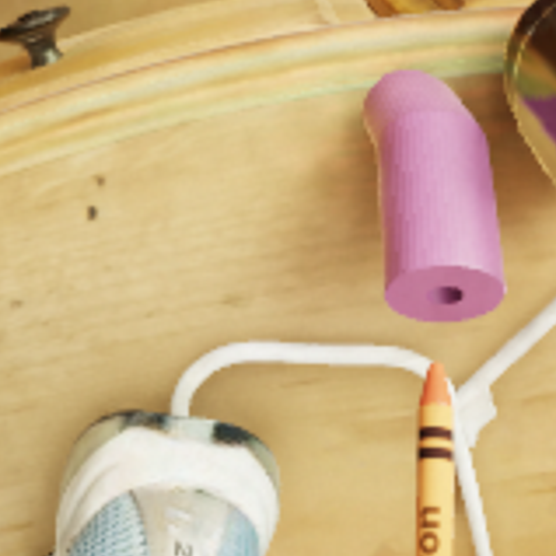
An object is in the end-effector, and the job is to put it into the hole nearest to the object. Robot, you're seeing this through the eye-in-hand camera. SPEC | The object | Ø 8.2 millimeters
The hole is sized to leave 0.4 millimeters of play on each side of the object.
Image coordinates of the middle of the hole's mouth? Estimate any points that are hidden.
(444, 295)

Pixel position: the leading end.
(435, 363)

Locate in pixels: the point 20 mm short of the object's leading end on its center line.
(435, 446)

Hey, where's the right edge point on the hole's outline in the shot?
(463, 295)

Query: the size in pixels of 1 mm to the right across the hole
4.2

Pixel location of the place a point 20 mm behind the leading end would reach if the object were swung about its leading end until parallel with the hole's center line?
(439, 445)

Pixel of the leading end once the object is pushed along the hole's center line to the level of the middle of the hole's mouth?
(431, 296)

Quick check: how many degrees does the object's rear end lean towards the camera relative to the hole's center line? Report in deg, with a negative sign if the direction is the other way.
-3.9

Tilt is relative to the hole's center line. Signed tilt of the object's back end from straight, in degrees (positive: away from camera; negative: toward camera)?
+3.9°

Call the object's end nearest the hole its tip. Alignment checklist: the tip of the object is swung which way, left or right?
right

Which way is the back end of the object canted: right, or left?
It's canted left.

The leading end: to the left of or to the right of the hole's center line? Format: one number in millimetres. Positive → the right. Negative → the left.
-3.2
